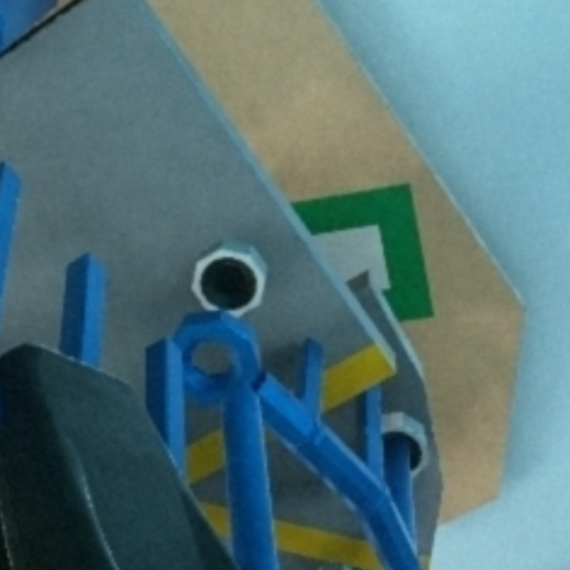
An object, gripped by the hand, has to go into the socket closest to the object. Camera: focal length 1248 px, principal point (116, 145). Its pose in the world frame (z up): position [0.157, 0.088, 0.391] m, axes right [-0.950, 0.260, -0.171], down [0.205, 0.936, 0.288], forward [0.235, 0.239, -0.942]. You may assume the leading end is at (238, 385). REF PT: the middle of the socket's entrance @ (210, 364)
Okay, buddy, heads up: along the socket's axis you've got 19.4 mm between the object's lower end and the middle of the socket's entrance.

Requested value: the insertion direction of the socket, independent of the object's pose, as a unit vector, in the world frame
[0.00, 0.00, -1.00]

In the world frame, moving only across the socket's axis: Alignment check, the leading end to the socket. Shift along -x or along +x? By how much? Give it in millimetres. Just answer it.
+x, 8 mm

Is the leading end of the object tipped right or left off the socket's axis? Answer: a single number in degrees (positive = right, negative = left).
-10

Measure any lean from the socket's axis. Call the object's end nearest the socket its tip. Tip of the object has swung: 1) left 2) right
1

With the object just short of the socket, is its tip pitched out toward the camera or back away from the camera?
Out toward the camera

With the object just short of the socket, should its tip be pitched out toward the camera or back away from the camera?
Back away from the camera

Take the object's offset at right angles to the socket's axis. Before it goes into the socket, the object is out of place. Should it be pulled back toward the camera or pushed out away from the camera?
Pushed out

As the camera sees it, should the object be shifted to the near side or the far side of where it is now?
the far side
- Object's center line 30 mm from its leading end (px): (251, 532)
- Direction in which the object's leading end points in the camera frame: [0.02, -0.50, 0.87]
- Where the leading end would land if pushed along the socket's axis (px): (247, 332)
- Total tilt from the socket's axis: 15°
